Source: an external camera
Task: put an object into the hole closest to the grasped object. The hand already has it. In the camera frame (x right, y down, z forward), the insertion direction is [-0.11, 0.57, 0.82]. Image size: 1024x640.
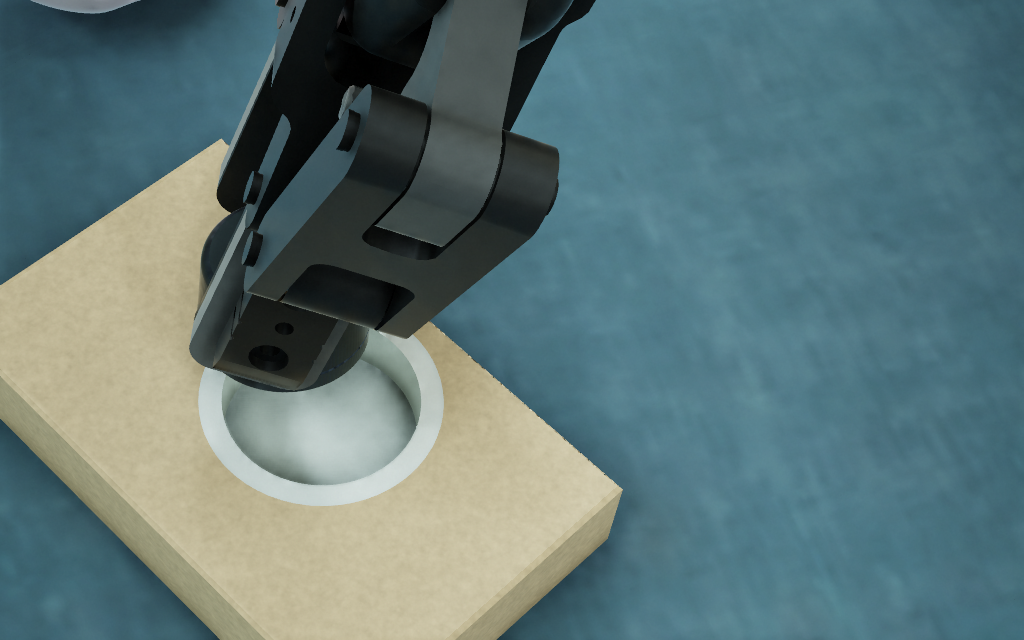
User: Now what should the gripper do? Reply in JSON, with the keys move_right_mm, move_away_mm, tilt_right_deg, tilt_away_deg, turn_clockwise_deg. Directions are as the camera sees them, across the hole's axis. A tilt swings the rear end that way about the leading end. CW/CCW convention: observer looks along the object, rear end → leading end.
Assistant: {"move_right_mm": 7.1, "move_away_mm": -13.1, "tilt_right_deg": 0, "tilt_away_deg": -6, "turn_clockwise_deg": 0}
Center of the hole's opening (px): (321, 398)
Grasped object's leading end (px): (284, 327)
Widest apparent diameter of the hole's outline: 200 px
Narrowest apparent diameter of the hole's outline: 168 px
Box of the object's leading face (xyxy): [197, 264, 369, 394]
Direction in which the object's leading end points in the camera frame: [-0.11, 0.65, 0.75]
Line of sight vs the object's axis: 40°
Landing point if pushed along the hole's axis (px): (284, 336)
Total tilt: 6°
